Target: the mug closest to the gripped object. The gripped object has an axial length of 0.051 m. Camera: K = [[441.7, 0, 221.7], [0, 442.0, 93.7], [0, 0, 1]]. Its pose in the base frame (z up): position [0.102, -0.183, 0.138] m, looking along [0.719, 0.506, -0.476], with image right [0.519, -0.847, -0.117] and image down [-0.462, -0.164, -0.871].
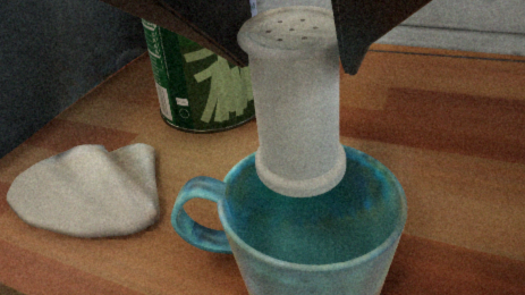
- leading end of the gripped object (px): (300, 165)
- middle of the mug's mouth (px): (308, 192)
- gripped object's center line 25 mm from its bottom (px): (296, 105)
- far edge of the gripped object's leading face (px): (299, 136)
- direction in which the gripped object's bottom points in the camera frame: [0.14, 0.82, 0.55]
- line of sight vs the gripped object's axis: 46 deg
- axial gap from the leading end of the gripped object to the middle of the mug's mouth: 4 mm
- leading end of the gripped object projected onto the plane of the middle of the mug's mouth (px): (300, 174)
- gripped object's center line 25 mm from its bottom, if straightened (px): (297, 100)
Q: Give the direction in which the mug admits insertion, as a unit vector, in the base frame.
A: [0.00, 0.00, -1.00]
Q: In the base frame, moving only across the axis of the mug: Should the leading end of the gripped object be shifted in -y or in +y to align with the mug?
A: -y
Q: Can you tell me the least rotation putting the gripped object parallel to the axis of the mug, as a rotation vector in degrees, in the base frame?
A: [-1, 5, 0]
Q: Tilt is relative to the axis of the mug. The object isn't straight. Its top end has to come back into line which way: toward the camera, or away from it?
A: away
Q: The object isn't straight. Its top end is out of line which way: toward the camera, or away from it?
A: toward
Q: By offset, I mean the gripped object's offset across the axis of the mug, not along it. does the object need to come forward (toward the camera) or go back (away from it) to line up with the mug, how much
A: forward, 9 mm
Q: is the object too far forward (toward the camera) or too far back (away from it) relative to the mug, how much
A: too far back, 9 mm
